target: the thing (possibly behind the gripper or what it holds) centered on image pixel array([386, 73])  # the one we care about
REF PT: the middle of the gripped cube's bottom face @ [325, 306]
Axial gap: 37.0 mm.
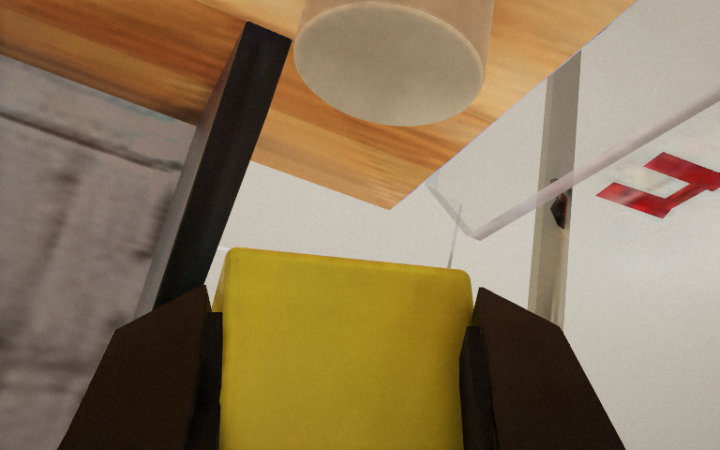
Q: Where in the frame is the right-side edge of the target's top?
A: [481, 93]
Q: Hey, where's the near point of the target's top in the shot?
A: [400, 7]
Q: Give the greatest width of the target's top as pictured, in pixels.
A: 194 px
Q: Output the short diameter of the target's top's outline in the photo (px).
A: 120 px
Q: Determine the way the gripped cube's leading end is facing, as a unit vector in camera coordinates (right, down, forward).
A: [-0.03, -0.86, 0.51]
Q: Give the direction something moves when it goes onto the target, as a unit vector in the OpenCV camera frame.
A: [0.17, -0.88, 0.44]
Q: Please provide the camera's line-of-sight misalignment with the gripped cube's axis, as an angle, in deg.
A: 65°
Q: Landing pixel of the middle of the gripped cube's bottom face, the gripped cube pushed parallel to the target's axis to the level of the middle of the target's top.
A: [372, 79]
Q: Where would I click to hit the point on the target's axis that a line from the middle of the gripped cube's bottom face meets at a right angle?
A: [340, 304]
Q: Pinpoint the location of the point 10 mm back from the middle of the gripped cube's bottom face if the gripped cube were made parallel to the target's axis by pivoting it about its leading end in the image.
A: [309, 381]
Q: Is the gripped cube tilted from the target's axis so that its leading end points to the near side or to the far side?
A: far side
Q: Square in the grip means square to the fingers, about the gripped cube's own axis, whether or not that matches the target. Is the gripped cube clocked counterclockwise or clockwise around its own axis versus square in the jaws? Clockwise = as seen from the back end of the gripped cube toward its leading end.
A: clockwise
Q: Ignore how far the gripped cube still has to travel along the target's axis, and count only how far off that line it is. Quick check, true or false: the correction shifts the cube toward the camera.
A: True
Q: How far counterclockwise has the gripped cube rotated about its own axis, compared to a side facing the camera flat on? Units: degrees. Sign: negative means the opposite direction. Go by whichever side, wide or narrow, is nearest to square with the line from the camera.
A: -13
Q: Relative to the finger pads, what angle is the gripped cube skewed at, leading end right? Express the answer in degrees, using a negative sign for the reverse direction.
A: 0
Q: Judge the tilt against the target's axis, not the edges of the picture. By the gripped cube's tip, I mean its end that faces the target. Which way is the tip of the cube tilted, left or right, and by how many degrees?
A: Left, 11 degrees
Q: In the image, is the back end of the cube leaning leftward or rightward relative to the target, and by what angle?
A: Rightward, 11°
